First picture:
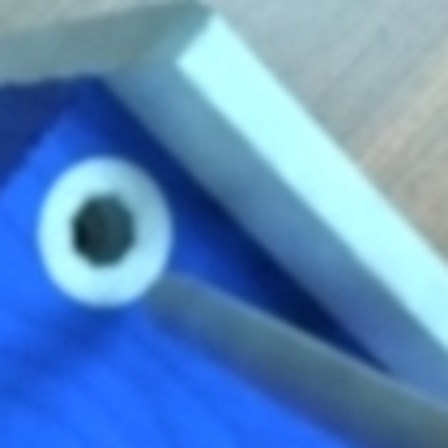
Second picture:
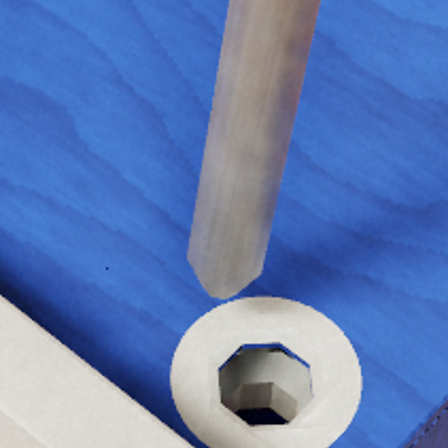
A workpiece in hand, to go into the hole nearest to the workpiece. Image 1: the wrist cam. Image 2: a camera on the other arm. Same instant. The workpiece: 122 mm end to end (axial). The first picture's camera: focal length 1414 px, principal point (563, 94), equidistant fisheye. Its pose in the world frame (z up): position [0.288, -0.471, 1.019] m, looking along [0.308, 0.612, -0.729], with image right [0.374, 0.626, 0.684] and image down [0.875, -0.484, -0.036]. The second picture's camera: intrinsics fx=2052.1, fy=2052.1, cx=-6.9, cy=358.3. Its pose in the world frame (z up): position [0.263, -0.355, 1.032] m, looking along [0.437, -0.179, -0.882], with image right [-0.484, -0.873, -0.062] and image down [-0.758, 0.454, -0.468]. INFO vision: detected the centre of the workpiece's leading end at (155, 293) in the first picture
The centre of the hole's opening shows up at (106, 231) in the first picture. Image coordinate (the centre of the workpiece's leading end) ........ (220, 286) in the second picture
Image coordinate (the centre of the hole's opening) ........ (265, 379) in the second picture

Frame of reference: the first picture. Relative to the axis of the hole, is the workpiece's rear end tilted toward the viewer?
Yes

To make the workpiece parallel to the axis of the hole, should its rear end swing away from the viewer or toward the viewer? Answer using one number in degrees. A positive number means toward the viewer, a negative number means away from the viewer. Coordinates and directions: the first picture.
-4

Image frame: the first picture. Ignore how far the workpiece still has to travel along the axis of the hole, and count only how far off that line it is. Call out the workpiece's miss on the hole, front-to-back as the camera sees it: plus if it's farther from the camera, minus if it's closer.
+5 mm

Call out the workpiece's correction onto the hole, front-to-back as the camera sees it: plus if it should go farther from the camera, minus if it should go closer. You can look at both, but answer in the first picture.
-5 mm

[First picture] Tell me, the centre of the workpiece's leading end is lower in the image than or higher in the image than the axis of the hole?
Lower

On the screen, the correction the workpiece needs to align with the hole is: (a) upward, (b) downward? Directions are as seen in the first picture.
(a) upward

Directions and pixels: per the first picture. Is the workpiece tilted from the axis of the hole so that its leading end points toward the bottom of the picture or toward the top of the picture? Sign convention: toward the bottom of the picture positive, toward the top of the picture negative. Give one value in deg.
-8
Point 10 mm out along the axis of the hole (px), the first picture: (141, 235)
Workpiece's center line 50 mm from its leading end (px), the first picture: (356, 405)
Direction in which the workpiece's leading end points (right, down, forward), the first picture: [-0.62, -0.09, 0.78]
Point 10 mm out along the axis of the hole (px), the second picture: (271, 328)
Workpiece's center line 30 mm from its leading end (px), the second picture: (262, 67)
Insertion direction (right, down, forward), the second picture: [0.06, 0.47, 0.88]
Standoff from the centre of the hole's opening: 5 mm
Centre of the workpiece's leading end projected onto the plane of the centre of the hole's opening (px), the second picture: (218, 312)
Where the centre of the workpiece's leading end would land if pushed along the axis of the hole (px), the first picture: (137, 290)
